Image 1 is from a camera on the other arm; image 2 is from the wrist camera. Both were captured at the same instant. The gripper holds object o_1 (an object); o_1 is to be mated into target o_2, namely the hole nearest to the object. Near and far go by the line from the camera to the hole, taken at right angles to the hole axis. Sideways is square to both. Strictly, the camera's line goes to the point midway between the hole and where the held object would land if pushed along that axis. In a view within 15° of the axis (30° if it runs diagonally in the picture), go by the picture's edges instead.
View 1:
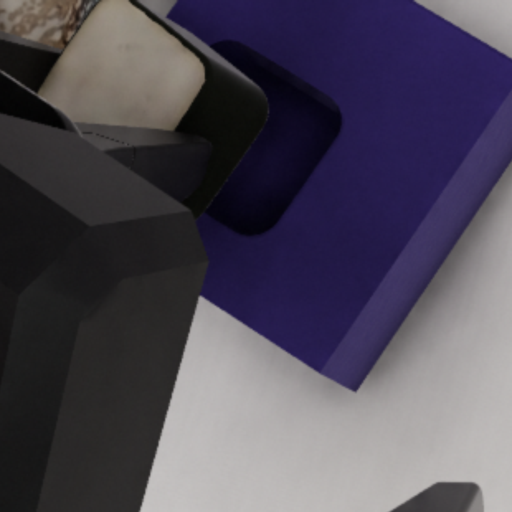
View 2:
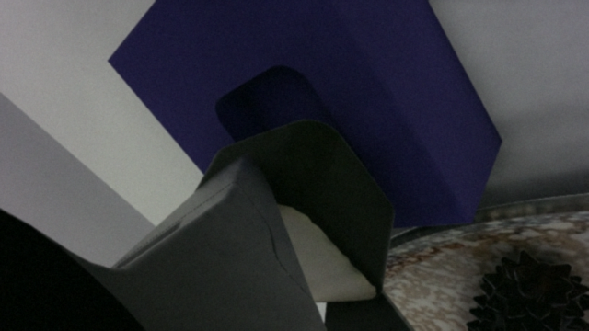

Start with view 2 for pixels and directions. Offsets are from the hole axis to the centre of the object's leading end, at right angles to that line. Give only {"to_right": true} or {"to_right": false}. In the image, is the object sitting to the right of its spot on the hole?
{"to_right": true}
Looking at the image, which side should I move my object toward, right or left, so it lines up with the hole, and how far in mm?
Left, 10.5 mm
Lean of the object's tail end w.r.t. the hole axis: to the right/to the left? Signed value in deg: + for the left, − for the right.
-14
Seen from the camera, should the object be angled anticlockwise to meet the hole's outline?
Yes
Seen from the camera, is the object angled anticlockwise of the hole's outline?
No
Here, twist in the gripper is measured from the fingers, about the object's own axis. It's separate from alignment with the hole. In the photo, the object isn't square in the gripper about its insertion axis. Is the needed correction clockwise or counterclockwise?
Counterclockwise
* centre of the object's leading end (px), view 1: [182, 127]
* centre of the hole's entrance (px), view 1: [239, 136]
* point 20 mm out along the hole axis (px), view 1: [208, 106]
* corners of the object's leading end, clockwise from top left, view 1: [176, 19], [283, 104], [188, 239], [86, 149]
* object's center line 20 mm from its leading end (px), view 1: [126, 100]
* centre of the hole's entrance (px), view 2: [288, 144]
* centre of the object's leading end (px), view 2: [304, 184]
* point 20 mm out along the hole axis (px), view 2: [247, 190]
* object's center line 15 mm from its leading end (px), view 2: [288, 230]
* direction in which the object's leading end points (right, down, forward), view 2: [0.28, -0.73, 0.63]
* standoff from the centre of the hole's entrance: 9.1 mm
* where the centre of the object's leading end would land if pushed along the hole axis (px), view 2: [320, 163]
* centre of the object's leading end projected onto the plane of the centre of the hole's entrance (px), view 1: [196, 140]
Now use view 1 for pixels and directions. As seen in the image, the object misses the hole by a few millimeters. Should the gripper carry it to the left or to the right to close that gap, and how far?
To the right, 10.8 mm
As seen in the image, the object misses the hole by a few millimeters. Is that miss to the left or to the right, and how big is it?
To the left, 10.8 mm
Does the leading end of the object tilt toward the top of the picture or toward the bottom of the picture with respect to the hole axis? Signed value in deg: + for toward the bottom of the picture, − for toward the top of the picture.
-2
